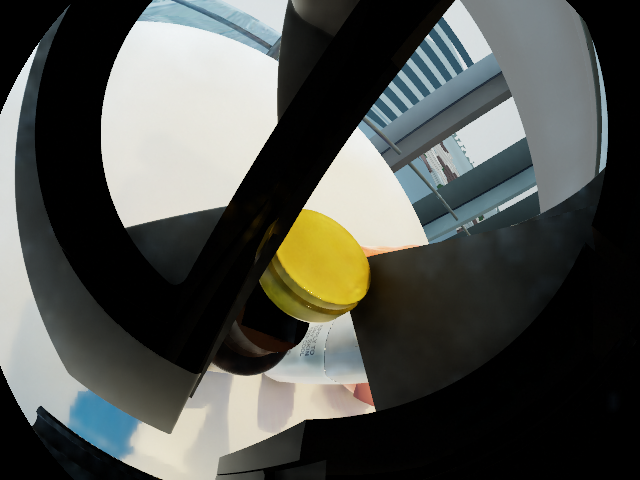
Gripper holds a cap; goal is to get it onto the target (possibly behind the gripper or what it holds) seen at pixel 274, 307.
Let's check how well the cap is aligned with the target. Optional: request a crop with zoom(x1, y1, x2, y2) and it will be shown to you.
zoom(160, 170, 360, 370)
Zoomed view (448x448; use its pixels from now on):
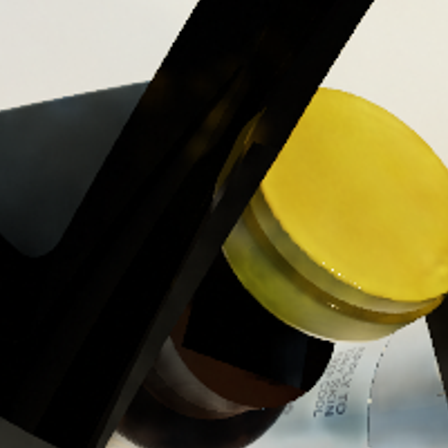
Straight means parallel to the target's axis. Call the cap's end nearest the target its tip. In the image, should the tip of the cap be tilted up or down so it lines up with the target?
up
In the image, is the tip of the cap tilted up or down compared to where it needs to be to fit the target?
down
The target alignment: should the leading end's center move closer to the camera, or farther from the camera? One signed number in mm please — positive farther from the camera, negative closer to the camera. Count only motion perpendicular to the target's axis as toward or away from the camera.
-14.6
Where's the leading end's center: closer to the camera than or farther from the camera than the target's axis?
Farther
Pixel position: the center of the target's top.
(257,307)
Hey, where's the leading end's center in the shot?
(328,229)
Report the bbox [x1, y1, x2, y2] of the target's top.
[162, 213, 337, 408]
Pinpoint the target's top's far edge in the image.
(324,271)
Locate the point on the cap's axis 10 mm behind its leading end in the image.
(360,196)
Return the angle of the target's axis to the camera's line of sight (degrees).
33.9
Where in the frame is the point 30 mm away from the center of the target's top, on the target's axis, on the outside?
(390,247)
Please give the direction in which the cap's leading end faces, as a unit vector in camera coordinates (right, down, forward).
[-0.53, 0.60, 0.60]
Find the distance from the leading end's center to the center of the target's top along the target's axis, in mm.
7.3
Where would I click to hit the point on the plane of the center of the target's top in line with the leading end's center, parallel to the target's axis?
(302,243)
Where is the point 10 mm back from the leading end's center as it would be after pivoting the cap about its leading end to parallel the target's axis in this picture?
(368,207)
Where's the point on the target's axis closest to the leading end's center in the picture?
(282,296)
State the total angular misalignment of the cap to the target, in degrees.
12.3
